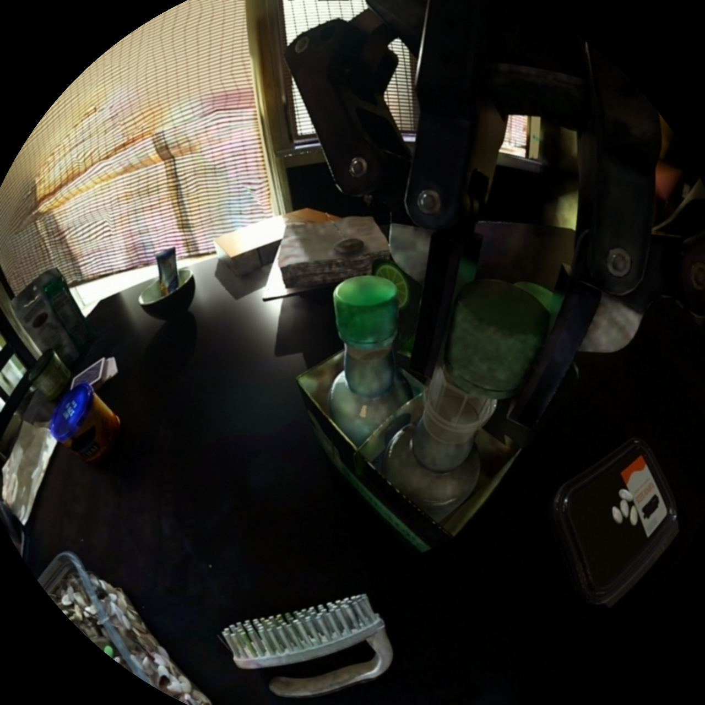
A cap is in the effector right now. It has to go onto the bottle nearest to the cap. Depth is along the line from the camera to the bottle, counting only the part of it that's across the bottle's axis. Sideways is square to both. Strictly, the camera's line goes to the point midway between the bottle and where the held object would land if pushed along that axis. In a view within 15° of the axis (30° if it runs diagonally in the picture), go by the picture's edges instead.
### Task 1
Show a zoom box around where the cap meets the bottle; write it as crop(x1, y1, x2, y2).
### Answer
crop(370, 250, 550, 430)
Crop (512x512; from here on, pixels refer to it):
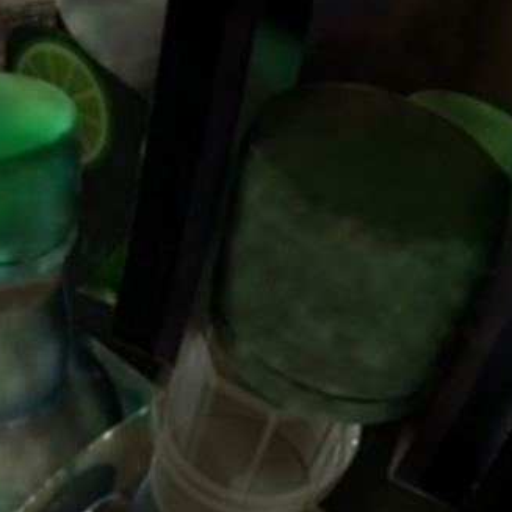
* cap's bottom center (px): (329, 323)
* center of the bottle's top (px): (282, 340)
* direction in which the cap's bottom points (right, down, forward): [0.08, 0.72, 0.69]
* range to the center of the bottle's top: 7.9 cm
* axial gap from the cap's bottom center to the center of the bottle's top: 3.0 mm
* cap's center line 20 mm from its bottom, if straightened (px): (386, 151)
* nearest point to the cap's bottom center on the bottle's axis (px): (289, 319)
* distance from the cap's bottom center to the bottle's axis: 4.2 mm
